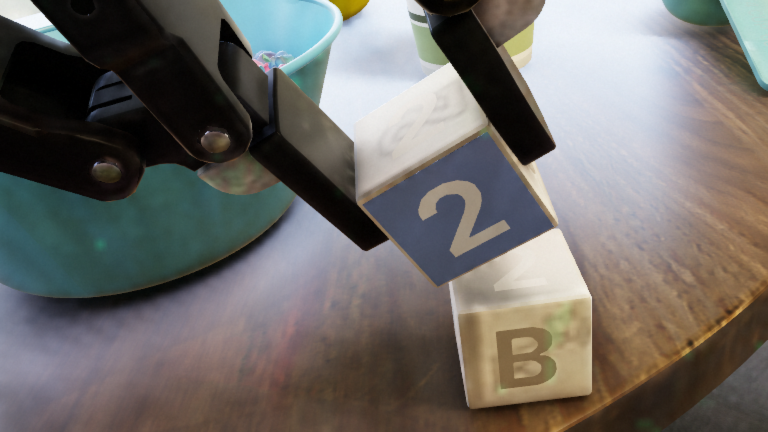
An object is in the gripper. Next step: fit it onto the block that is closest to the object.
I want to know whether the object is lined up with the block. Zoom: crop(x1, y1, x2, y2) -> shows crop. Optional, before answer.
crop(320, 0, 720, 400)
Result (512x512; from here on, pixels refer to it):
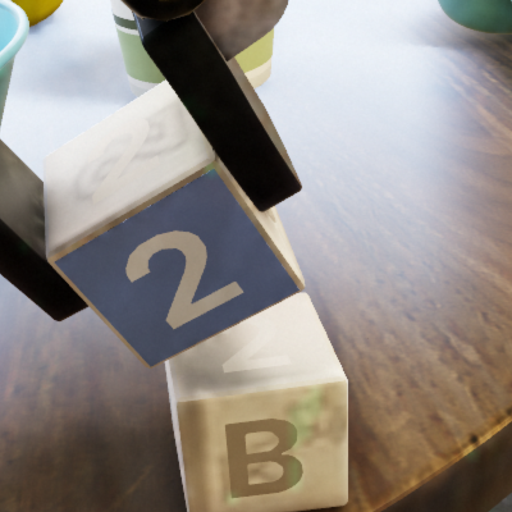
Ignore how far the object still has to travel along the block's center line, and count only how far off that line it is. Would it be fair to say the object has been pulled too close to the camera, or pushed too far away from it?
pulled
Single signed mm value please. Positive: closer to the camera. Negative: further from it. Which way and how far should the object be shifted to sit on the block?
-1.9
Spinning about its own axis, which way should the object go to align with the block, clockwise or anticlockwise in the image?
It should go anticlockwise.
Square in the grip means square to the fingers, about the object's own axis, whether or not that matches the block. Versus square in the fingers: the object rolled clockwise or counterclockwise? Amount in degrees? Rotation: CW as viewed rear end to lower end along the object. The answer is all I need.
Counterclockwise, 0.4 degrees
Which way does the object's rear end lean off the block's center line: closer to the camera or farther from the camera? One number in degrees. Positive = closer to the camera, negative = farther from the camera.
12.6
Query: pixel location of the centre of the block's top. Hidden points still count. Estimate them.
[246, 341]
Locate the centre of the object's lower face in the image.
[210, 275]
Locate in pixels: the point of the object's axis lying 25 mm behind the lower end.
[133, 177]
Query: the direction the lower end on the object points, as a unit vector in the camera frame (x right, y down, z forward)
[0.57, 0.62, 0.54]
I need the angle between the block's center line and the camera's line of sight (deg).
55.0 degrees
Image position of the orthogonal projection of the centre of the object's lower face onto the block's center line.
[240, 267]
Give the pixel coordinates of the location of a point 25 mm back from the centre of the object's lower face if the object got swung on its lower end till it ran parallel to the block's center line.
[198, 141]
